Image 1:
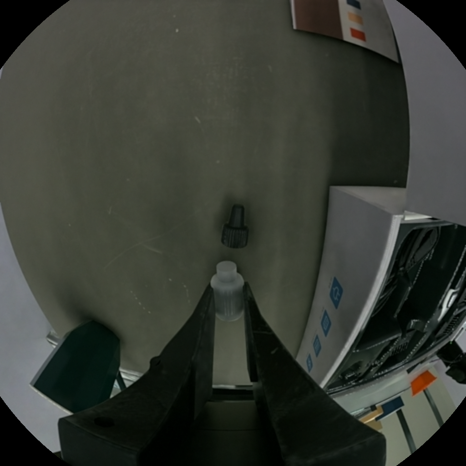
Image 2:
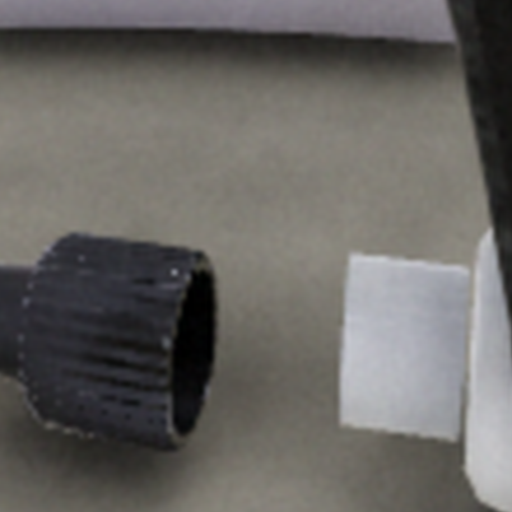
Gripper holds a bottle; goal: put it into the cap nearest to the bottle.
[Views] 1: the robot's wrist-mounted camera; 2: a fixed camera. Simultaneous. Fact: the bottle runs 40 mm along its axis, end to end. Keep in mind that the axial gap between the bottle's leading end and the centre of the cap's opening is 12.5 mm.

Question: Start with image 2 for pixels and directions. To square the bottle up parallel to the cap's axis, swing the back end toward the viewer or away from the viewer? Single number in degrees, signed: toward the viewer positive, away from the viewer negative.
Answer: 6
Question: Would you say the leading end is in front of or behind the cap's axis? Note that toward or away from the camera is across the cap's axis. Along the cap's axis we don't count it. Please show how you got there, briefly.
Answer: Image 2: leading end at (347, 339), cap at (193, 352)
Image 1: leading end at (226, 266), cap at (234, 243)
Let g be the gap along the axis, d the offset away from image 2's camera, and s the offset downward in image 2
s ≈ -3.1 mm
In image 2 it looks 10.5 mm out along the axis: 0.97 g + 0.24 d = 10.5
In image 1 it looks -2.8 mm across the axis (right is positive): 0.72 d - 0.69 s = -2.8
Solving: g = 12.5 mm, d = -6.9 mm
=> In front
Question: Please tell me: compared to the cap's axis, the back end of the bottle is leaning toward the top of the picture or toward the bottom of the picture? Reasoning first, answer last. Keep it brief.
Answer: Leading end at (347, 339)
10 mm back along its center line: (488, 358)
If it were straight, that would be at (487, 370)
The difference has a component of 12.1 px toward the top of the picture
At about 14.58 px/mm, that's 12.1 / 14.58 = 0.8 mm
Its back end leans asin(0.8 / 10) = 5° that way, so its leading end points toward the bottom of the picture
=> Up
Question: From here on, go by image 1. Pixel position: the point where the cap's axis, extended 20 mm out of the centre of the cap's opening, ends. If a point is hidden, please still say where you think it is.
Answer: (230, 270)
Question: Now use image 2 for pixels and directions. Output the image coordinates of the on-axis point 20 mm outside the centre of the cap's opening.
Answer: (454, 408)
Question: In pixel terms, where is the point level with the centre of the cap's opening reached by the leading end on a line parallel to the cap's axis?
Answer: (176, 306)
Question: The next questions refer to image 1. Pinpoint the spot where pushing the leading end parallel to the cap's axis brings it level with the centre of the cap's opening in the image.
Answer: (228, 247)
